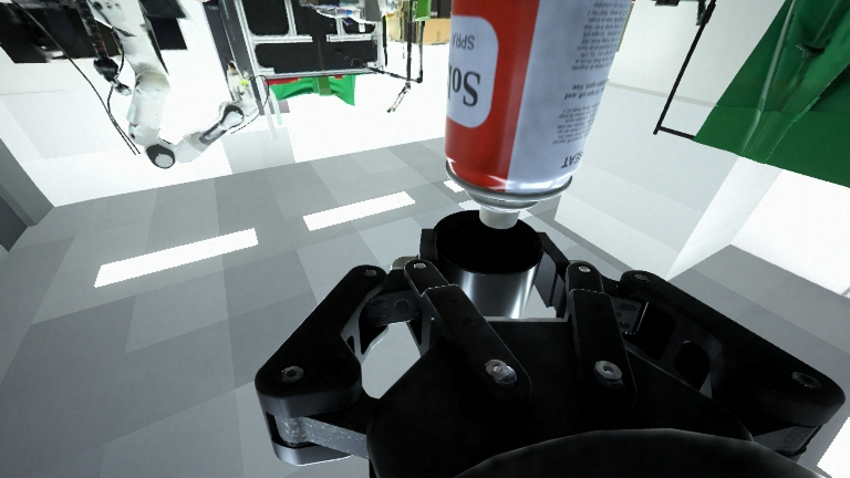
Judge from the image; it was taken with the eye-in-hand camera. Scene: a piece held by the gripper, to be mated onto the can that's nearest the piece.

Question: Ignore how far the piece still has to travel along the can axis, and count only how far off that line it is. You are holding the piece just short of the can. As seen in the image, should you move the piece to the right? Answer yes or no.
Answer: Yes

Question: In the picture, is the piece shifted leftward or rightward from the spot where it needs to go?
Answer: It's shifted leftward.

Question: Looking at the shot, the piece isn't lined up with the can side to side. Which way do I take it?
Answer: Right
